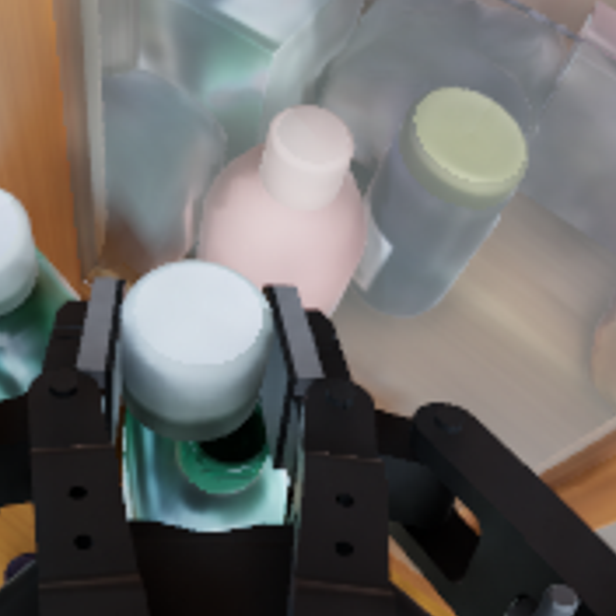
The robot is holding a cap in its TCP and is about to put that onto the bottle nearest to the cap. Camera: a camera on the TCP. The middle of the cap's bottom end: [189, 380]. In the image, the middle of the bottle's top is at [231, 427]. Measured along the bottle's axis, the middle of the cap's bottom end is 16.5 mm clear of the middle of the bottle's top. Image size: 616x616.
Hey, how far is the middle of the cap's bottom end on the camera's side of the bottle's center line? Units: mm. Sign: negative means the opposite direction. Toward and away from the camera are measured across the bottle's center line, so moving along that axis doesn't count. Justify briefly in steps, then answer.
Bottom at [189, 380], bottle at [231, 427]
Gap along the axis ≈ 16.5 mm
Pushed straight on, it lands at [184, 405]
Its miss has a component of 7.6 px farther from the camera
Scale that way ≈ 3.98 px/mm
Offset = 7.6 / 3.98 = 1.9 mm
Answer: -1.9
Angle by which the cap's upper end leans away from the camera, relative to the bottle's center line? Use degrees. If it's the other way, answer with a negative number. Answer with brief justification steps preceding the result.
If it were straight, the cap would be seen about 22° from end-on
It's seen about 34° from end-on
Its upper end leans 34 - 22 = 12° farther from the camera, so its bottom points closer to the camera
Answer: 12
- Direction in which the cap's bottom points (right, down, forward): [0.00, 0.60, 0.80]
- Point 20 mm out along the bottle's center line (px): [242, 398]
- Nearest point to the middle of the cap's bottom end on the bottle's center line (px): [240, 403]
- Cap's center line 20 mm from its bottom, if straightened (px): [197, 343]
